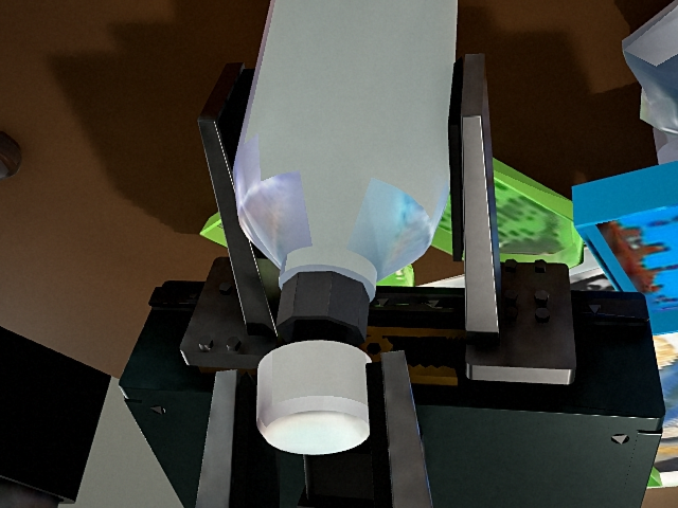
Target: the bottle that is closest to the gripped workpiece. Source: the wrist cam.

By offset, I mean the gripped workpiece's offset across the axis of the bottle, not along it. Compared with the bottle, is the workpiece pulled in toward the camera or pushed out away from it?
Pushed out

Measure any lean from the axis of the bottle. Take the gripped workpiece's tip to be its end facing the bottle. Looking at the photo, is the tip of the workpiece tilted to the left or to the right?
To the left.

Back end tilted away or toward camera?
toward

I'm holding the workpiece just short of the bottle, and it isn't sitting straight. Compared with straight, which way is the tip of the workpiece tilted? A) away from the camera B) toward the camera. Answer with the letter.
A

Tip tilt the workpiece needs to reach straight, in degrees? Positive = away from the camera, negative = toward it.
-8°
